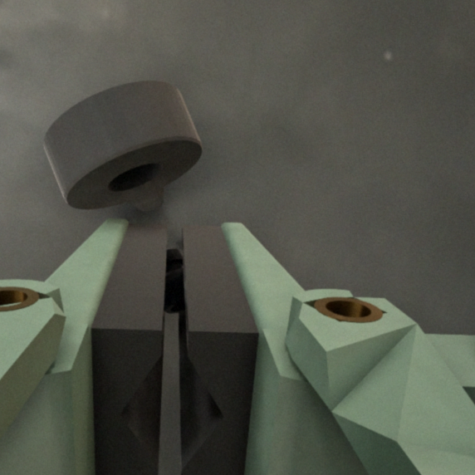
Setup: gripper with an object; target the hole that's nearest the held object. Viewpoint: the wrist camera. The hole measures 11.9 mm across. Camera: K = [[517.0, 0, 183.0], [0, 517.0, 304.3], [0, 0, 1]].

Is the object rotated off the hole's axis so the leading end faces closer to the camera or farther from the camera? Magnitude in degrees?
13 deg farther

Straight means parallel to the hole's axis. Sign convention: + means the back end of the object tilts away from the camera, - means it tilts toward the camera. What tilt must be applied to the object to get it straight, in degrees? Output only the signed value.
+13

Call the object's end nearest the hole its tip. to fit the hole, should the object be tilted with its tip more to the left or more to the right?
left

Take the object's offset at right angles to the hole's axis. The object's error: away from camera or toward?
Toward the camera.

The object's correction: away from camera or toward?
Away from the camera.
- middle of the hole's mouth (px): [135, 177]
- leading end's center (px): [166, 252]
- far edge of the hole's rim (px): [138, 186]
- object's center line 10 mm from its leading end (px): [182, 298]
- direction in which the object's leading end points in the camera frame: [-0.31, -0.91, 0.28]
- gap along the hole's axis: 16.7 mm
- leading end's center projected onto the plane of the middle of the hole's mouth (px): [135, 175]
